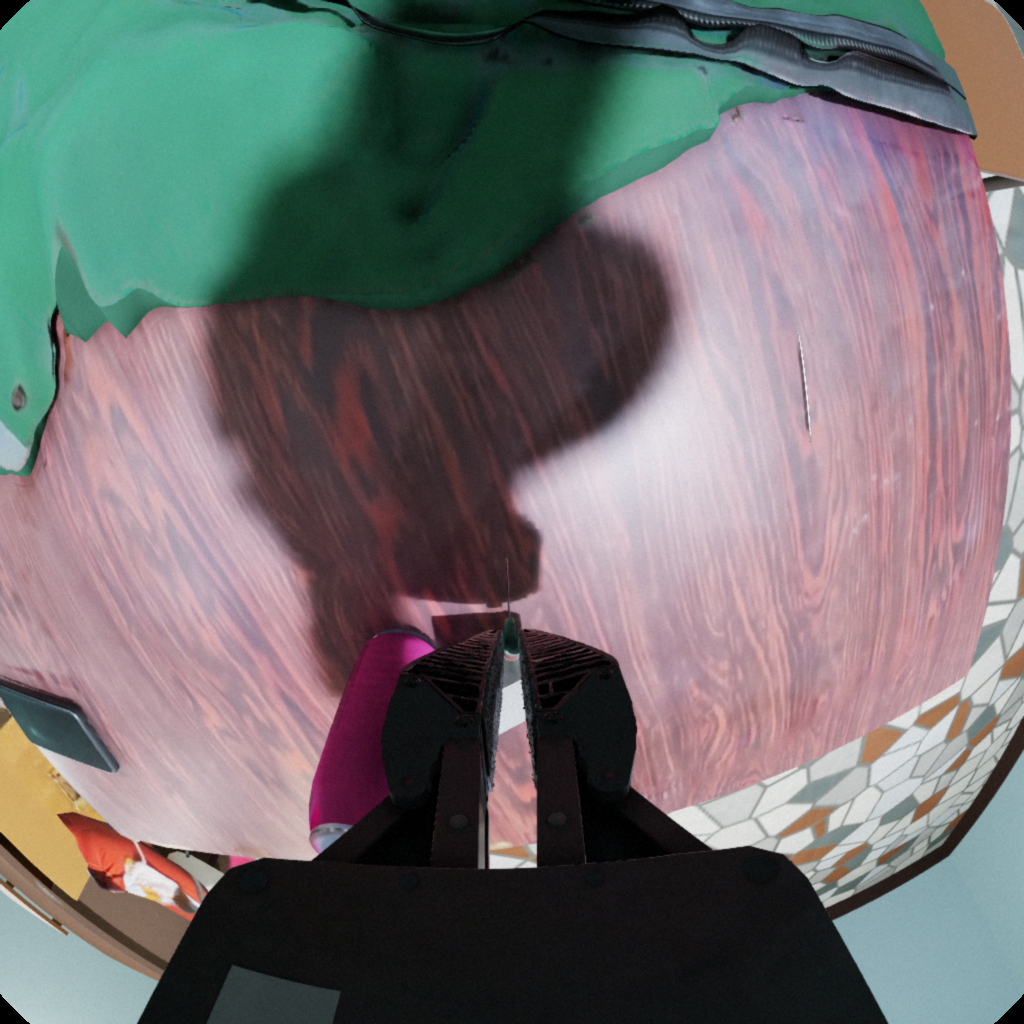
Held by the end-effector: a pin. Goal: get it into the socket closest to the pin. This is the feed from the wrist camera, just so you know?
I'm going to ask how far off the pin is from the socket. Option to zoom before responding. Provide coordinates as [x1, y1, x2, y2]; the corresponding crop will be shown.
[470, 590, 570, 690]
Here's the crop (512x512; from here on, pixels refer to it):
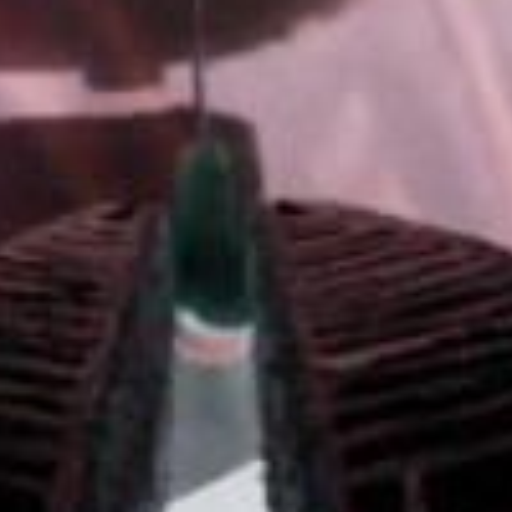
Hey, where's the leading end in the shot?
(214, 328)
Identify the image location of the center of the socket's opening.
(206, 380)
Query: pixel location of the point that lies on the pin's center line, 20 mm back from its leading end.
(202, 152)
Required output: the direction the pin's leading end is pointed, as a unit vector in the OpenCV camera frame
[0.04, 0.82, 0.57]
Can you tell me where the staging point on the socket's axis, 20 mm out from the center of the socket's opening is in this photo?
(197, 216)
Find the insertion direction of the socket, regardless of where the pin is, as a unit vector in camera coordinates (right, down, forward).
[0.03, 0.80, 0.59]
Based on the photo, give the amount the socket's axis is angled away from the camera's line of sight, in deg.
36 degrees
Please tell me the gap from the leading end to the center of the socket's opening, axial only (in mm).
3 mm
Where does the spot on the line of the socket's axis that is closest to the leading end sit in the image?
(205, 359)
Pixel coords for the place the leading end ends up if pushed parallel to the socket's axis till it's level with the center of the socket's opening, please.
(215, 350)
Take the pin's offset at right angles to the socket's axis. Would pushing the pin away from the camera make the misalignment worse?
Yes
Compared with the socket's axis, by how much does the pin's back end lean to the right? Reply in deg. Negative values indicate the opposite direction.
-1
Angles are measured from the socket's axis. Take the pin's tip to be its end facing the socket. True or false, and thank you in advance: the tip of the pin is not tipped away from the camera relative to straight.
True
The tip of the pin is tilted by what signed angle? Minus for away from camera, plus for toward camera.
+2°
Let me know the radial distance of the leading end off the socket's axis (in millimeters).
3 mm
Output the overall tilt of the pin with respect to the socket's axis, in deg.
2 degrees
